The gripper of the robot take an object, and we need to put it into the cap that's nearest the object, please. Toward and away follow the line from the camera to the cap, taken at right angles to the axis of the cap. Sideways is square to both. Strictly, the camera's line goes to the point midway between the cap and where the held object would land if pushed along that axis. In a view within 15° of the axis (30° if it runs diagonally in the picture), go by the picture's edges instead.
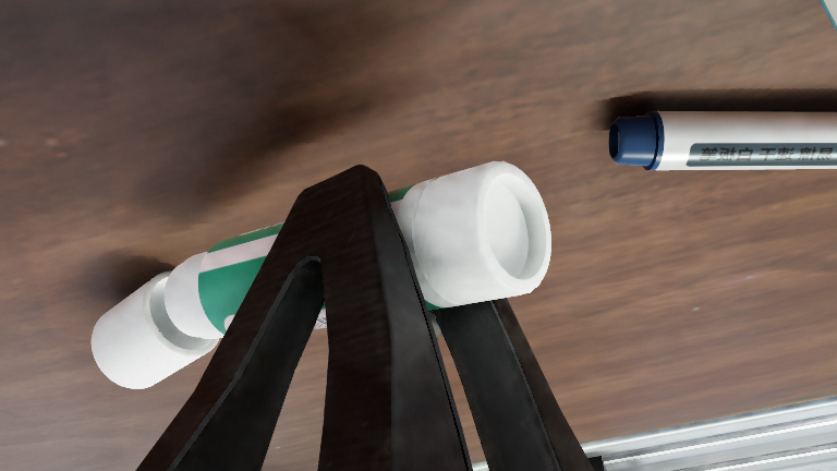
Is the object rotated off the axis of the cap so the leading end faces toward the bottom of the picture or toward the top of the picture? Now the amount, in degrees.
up, 13°

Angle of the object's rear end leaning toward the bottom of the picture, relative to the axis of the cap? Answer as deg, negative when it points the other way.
13

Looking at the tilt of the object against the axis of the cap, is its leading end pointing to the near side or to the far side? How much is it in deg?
far side, 9°

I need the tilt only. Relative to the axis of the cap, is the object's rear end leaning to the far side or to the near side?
near side

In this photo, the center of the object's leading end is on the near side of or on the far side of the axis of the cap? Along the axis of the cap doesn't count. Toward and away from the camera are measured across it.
near side

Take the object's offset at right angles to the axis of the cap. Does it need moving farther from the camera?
Yes.

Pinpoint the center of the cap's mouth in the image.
(184, 312)

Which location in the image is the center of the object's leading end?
(194, 299)

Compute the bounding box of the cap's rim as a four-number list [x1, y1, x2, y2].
[149, 276, 217, 350]

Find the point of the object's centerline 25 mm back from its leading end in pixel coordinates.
(279, 280)

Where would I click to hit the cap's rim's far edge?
(209, 296)

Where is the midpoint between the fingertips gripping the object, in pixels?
(392, 216)

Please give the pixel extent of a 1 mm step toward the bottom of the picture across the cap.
4.8

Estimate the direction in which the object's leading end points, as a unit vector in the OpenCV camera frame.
[-0.75, 0.18, 0.63]

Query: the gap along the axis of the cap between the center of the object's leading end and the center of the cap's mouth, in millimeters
14.5 mm

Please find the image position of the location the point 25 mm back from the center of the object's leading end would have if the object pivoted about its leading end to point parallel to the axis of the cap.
(276, 243)

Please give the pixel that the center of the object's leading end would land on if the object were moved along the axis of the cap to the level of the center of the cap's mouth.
(152, 327)

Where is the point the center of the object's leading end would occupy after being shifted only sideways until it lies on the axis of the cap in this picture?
(226, 284)
